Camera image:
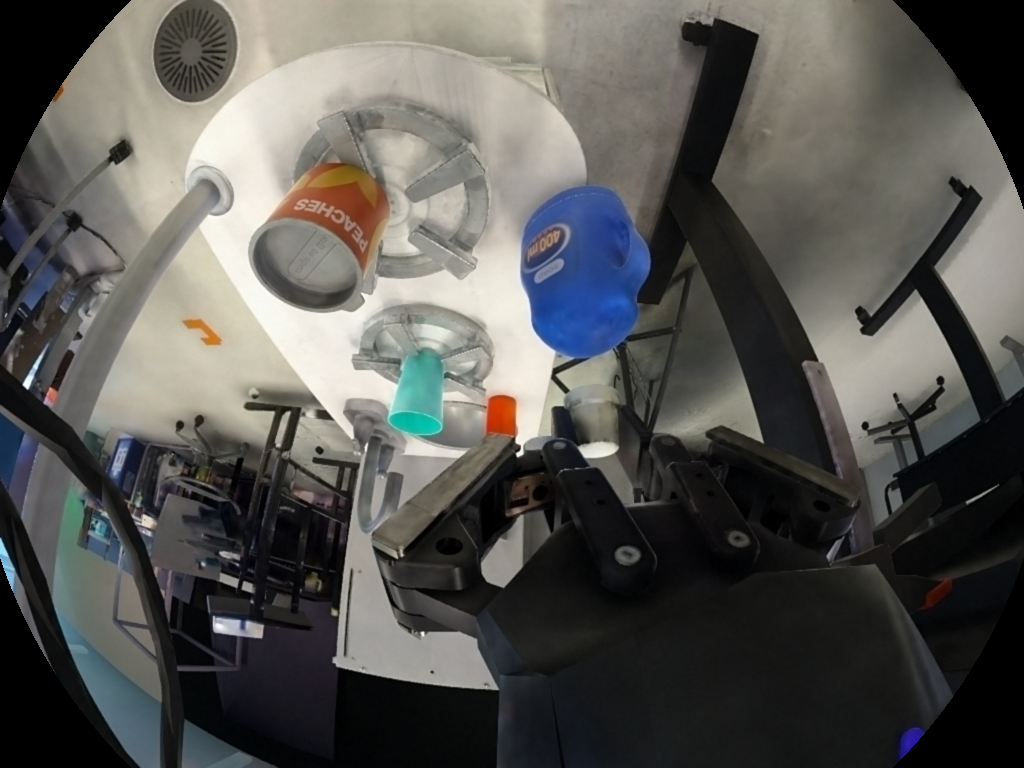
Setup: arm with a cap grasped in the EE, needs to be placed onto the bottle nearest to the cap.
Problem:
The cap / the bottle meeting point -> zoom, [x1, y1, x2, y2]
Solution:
[500, 290, 690, 480]
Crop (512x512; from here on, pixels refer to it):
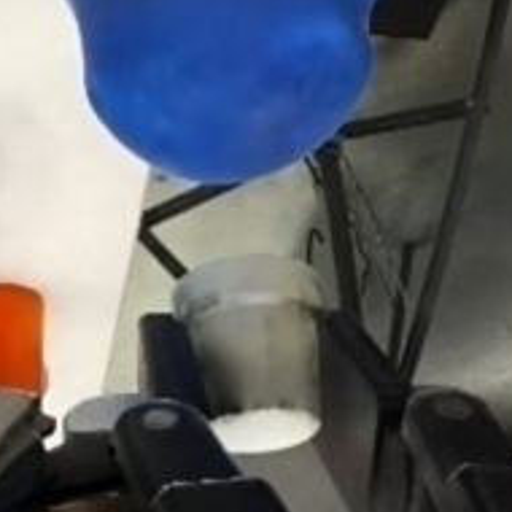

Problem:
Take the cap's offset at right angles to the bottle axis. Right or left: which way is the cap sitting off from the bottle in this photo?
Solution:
left

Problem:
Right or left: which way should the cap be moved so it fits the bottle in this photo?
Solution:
right

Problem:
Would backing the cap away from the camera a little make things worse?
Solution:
Yes
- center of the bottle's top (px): (249, 157)
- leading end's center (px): (246, 291)
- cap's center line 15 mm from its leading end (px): (254, 374)
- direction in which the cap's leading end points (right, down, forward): [0.01, -0.86, 0.51]
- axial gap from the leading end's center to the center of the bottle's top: 0.023 m
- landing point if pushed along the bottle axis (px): (235, 176)
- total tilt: 0.9°
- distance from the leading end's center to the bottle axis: 0.006 m
